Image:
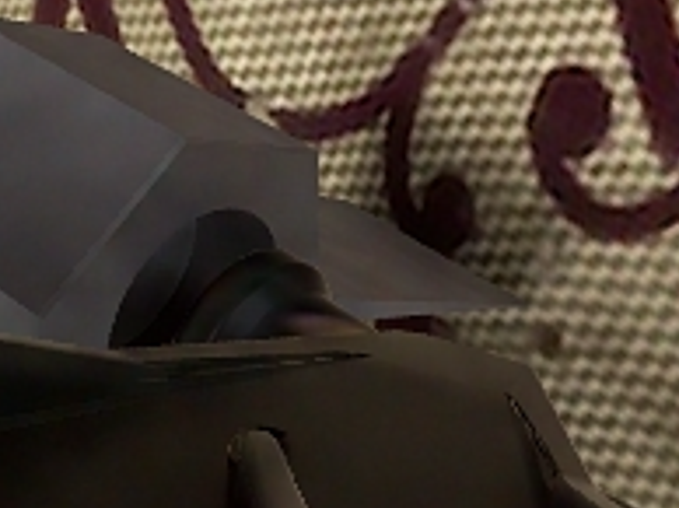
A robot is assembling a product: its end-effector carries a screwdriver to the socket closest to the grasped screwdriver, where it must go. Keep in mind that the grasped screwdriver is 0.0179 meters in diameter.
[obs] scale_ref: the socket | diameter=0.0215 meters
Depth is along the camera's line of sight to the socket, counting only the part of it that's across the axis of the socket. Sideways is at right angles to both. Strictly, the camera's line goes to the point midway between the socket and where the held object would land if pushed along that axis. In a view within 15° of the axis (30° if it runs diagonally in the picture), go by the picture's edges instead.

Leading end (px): (232,331)
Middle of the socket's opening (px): (195,314)
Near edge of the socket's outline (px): (135,275)
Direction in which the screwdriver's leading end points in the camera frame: [-0.76, -0.40, 0.51]
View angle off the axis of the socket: 54°
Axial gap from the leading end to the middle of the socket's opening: 4.7 mm
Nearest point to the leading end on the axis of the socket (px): (230,336)
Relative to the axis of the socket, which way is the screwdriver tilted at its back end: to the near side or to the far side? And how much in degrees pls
Far side, 4°
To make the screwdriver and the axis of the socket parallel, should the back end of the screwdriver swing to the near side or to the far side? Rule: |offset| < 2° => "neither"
Near side
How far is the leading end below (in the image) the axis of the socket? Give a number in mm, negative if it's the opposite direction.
-0.5
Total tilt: 4°
